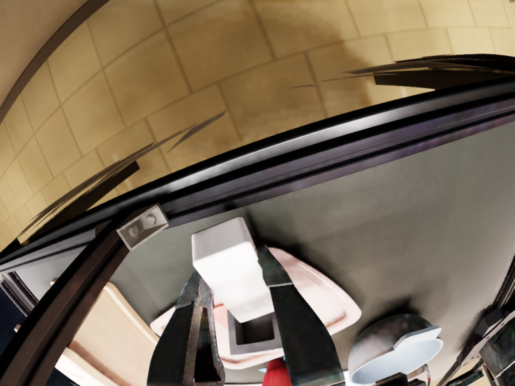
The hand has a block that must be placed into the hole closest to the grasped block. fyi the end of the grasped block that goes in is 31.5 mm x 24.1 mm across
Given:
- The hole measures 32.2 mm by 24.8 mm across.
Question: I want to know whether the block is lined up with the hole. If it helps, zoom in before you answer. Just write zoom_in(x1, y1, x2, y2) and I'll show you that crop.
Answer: zoom_in(130, 186, 330, 386)
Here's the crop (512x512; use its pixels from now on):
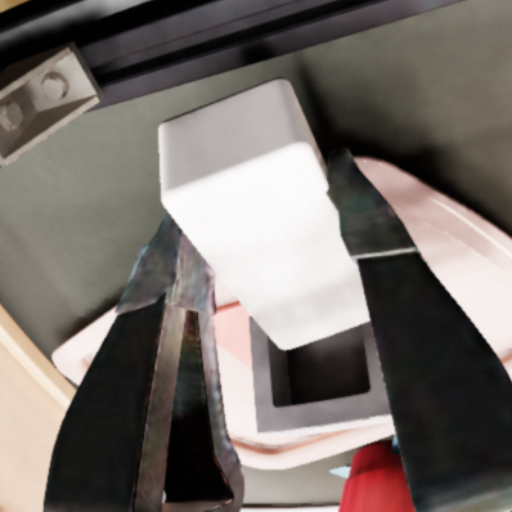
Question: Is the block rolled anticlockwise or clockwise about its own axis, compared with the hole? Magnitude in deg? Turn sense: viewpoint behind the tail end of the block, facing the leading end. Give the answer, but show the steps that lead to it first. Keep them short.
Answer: Across its leading end, its midline runs from [274, 318] to [375, 282]
Matched to the hole, that would run from [273, 308] to [377, 292]
So it's rolled about 14° anticlockwise
Final answer: Anticlockwise, 14 degrees
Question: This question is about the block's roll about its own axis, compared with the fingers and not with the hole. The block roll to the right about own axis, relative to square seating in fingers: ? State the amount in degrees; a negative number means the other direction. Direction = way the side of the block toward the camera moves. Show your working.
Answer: Across its leading end, its midline runs from [274, 318] to [375, 282]
Square in the fingers, that would run from [273, 310] to [377, 289]
So it's rolled about 10° to the right
Final answer: +10
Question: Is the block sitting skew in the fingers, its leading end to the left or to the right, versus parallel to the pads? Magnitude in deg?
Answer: 0 degrees
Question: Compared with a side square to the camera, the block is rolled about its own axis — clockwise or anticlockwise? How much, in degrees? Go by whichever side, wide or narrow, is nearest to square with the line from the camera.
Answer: Clockwise, 12 degrees
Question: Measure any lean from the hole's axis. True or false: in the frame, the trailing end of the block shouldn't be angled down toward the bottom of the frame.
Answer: False
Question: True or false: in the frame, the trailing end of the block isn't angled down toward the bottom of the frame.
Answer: True
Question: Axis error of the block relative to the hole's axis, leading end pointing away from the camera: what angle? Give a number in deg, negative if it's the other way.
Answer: +6
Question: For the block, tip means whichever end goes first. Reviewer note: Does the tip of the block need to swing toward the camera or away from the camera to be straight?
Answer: The tip needs to swing 6° toward the camera.
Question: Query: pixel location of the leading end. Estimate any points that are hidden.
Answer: [324, 301]
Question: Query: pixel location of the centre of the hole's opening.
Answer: [315, 361]
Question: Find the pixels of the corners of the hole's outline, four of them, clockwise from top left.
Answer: [266, 331], [359, 310], [371, 392], [273, 408]
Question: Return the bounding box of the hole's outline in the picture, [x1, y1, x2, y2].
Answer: [266, 310, 371, 408]
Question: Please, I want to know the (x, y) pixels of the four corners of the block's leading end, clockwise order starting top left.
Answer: [266, 286], [363, 250], [388, 315], [283, 353]
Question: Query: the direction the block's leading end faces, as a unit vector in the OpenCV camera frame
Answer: [0.28, 0.79, 0.54]
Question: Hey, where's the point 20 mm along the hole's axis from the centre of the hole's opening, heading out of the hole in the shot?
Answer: [278, 352]
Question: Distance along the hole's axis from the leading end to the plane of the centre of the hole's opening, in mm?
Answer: 7.3 mm
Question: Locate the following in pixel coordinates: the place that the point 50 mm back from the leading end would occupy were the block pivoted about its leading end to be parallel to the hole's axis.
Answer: [215, 254]
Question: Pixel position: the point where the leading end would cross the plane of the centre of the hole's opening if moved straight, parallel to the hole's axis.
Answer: [336, 305]
